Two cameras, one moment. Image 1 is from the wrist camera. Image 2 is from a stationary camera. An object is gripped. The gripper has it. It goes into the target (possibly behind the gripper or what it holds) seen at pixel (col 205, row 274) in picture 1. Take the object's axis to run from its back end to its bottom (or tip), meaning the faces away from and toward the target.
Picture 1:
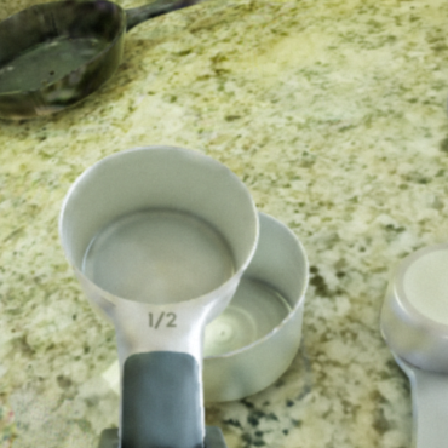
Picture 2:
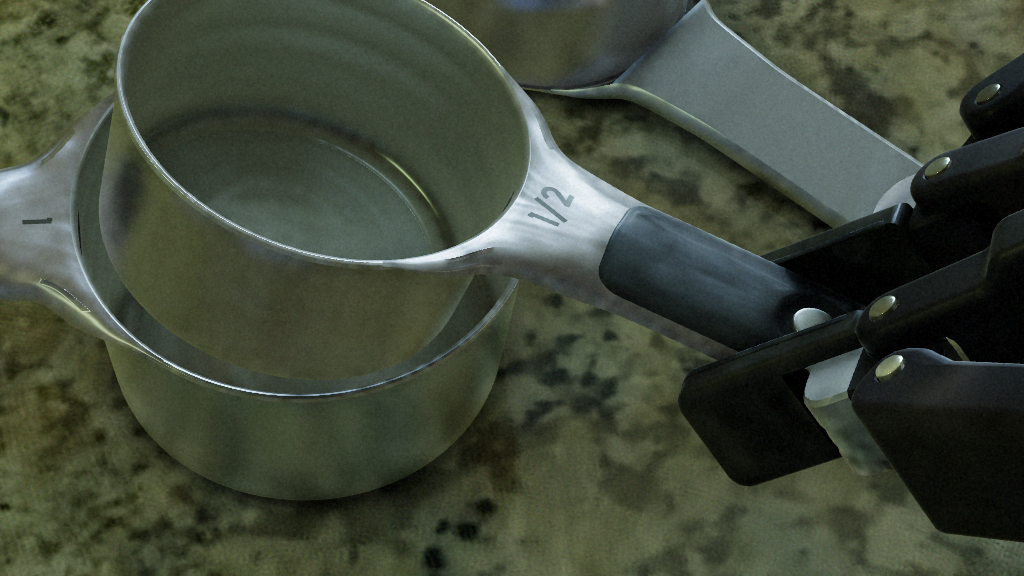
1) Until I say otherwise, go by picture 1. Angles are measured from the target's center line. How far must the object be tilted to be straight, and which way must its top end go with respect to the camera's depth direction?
13.3 degrees, top end away from the camera

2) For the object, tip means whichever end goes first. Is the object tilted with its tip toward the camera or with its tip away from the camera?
It's tilted 13.3° with its tip away from the camera.

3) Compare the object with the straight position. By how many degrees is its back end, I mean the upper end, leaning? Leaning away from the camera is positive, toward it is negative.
-13.3°

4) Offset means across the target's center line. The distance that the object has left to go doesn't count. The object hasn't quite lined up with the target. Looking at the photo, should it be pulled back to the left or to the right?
It should be pulled back to the right.

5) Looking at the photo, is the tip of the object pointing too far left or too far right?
It's pointing too far left.

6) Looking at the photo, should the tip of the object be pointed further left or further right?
It should be pointed further right.
